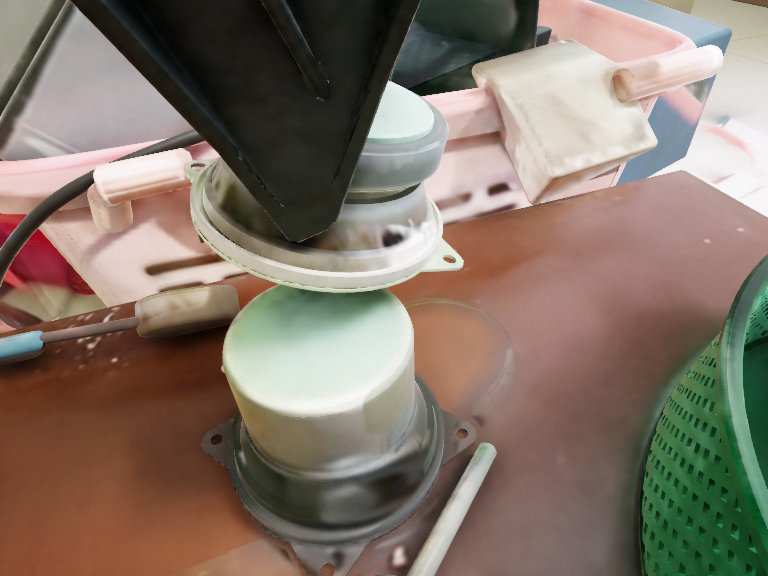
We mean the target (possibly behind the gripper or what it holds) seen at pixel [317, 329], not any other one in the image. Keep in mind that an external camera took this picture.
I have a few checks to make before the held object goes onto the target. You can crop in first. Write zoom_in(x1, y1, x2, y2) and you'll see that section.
zoom_in(130, 140, 540, 550)
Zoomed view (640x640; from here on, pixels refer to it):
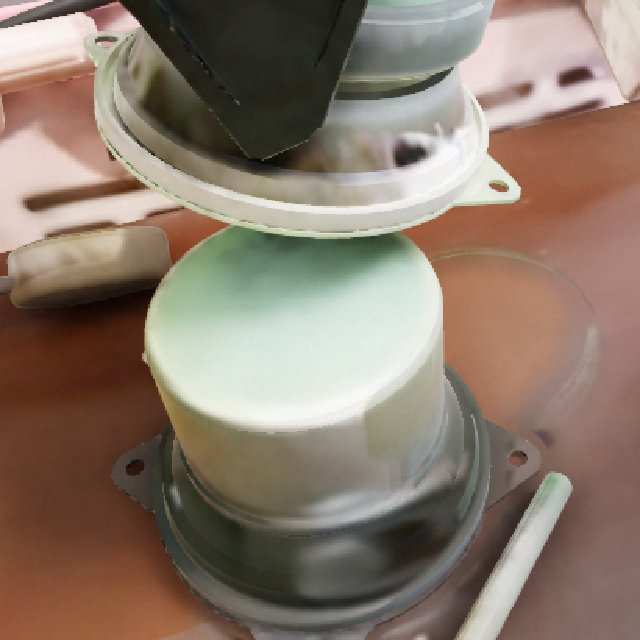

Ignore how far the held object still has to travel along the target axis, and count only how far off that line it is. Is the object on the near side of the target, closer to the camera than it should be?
No

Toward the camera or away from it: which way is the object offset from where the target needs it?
Away

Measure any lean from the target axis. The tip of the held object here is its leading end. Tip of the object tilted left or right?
Left
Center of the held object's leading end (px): (298, 115)
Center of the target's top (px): (292, 295)
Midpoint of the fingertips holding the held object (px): (318, 26)
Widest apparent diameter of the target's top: 298 px
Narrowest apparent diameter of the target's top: 208 px
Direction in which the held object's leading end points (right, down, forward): [-0.20, 0.76, 0.61]
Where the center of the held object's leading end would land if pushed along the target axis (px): (310, 197)
